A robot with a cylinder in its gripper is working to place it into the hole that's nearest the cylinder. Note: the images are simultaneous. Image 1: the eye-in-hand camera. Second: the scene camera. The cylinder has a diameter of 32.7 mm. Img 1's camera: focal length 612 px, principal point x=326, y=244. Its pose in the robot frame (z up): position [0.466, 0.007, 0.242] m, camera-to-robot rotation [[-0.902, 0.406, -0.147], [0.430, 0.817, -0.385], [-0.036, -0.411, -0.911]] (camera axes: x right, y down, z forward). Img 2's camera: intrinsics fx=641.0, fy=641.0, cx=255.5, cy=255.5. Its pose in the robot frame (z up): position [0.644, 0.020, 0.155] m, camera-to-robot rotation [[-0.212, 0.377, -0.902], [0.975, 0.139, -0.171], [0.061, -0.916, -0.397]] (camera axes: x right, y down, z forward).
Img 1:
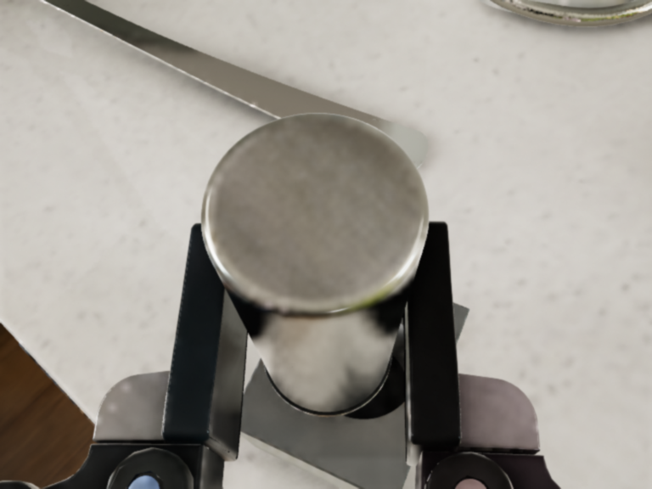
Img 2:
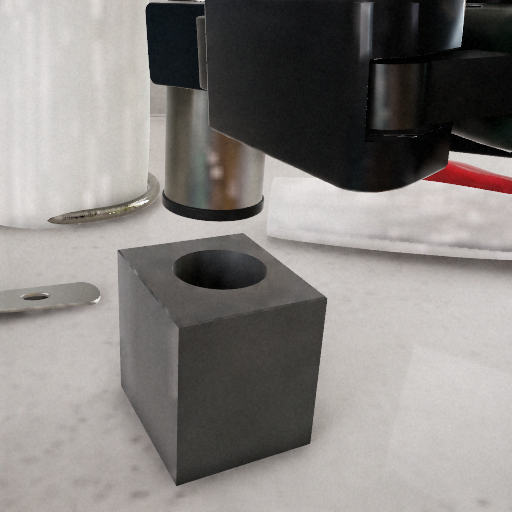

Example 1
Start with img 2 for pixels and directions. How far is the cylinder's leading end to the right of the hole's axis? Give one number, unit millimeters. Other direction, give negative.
-3.2

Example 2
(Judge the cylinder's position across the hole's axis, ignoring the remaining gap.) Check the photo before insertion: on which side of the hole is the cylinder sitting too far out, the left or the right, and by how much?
The left, 3.2 mm

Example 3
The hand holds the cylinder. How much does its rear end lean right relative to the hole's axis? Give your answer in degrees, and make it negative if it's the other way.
1

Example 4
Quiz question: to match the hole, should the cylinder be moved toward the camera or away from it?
Away from it

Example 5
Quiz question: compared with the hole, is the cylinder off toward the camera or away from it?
Toward it
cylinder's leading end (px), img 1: x=327, y=351
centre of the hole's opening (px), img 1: x=362, y=361
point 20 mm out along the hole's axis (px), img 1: x=363, y=343
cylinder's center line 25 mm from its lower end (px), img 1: x=324, y=323
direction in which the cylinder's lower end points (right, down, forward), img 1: [0.02, 0.41, 0.91]
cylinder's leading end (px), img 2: x=213, y=204
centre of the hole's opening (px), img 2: x=220, y=268
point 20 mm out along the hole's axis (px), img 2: x=222, y=215
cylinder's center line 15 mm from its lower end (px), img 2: x=215, y=159
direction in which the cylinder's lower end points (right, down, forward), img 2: [-0.07, 0.92, 0.39]
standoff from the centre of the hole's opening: 27.1 mm
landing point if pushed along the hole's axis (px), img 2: x=210, y=280
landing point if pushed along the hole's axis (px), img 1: x=330, y=374
